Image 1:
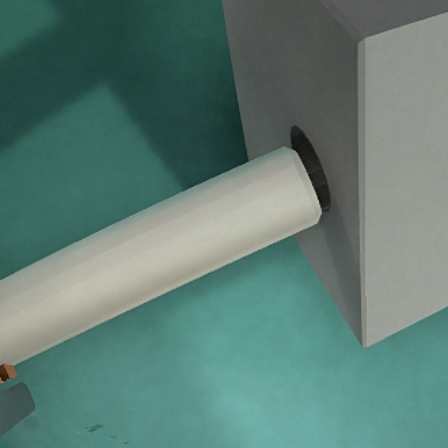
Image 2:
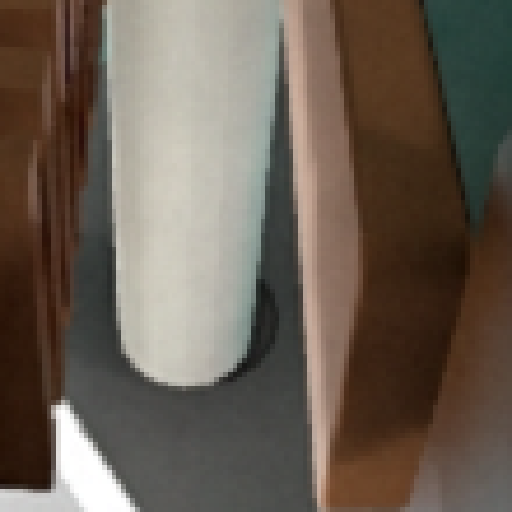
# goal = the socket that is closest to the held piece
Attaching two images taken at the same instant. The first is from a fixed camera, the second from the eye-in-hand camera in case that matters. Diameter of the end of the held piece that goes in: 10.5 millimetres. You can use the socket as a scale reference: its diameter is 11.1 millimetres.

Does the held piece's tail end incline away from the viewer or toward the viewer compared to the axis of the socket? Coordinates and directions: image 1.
Away
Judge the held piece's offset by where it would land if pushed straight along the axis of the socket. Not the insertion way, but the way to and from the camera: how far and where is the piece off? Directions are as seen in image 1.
2.6 mm too close to the camera
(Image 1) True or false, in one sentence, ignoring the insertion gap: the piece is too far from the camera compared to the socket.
False, it is not too far from the camera.
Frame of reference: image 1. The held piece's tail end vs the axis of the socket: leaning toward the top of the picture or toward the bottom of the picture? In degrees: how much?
Down, 1.0°
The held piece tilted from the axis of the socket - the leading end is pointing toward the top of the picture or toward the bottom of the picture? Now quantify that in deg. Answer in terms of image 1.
Up, 1.0°
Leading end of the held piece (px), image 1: (307, 181)
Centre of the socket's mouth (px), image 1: (309, 169)
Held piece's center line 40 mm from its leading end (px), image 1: (30, 311)
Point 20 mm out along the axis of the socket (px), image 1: (167, 229)
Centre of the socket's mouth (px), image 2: (205, 317)
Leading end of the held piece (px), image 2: (185, 337)
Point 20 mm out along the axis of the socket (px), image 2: (212, 215)
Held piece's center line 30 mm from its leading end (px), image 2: (191, 105)
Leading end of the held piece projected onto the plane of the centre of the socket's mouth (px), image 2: (185, 343)
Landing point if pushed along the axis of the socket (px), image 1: (318, 177)
